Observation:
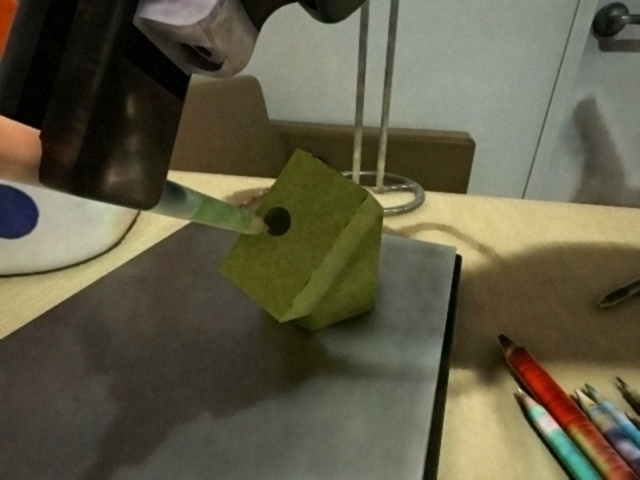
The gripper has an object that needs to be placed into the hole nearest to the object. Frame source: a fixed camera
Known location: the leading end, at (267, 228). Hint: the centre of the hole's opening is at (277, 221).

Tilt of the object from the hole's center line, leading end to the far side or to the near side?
Far side
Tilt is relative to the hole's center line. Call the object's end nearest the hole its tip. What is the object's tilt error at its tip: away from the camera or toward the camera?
The tip is off by 7° away from the camera.
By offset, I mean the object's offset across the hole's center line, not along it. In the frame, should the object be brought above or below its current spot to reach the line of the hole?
Above
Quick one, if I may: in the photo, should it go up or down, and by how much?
Up, 4 mm
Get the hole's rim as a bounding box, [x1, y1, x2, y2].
[263, 207, 290, 236]
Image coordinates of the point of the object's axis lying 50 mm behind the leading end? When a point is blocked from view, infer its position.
(212, 212)
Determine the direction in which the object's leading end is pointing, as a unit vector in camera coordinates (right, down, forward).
[0.20, 0.07, 0.98]
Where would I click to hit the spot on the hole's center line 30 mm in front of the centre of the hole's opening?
(244, 210)
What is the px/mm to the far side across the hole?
2.0
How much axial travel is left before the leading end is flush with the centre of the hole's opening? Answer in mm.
9 mm
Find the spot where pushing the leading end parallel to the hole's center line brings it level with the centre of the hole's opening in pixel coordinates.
(275, 230)
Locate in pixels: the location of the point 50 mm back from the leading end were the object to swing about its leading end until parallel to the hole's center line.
(195, 209)
